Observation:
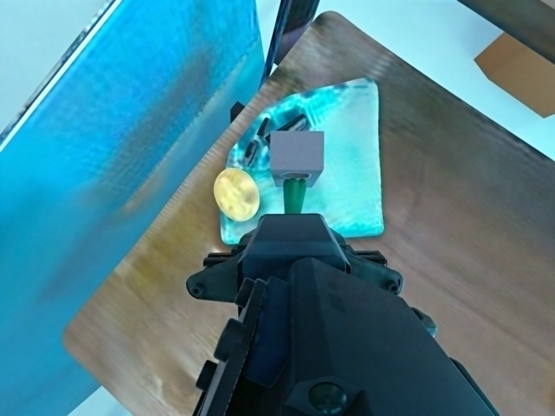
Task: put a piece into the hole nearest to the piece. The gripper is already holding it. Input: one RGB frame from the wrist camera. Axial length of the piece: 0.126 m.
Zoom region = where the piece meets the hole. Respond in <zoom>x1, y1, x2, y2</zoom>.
<zoom>260, 140, 360, 240</zoom>
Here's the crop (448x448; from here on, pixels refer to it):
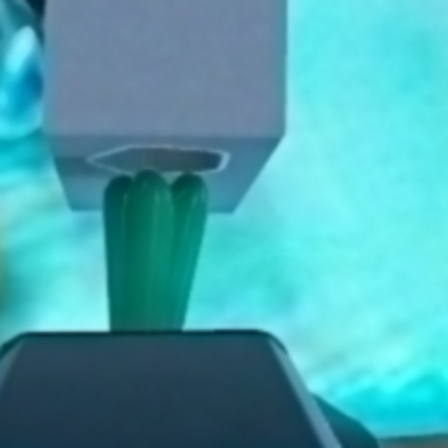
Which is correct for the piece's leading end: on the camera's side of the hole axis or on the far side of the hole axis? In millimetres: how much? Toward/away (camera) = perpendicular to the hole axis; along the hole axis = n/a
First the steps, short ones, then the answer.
Leading end at (159, 174), hole at (160, 161)
Gap along the axis ≈ 1.6 mm
Pushed straight in, it lands at (159, 164)
Its miss has a component of 3.5 px away from the camera
Scale that way ≈ 1.28 px/mm
Offset = 3.5 / 1.28 = 2.7 mm
Answer: Far side, 2.7 mm
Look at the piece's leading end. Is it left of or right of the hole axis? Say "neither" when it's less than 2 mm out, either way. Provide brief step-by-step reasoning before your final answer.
Leading end at (159, 174), hole at (160, 161)
Gap along the axis ≈ 1.6 mm
Pushed straight in, it lands at (159, 164)
Its miss has a component of 0.7 px left
Scale that way ≈ 6.17 px/mm
Offset = 0.7 / 6.17 = 0.1 mm
Answer: neither
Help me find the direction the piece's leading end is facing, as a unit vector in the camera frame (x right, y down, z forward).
[0.05, -1.00, 0.07]
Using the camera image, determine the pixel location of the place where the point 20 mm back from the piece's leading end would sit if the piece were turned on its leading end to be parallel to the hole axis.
(157, 295)
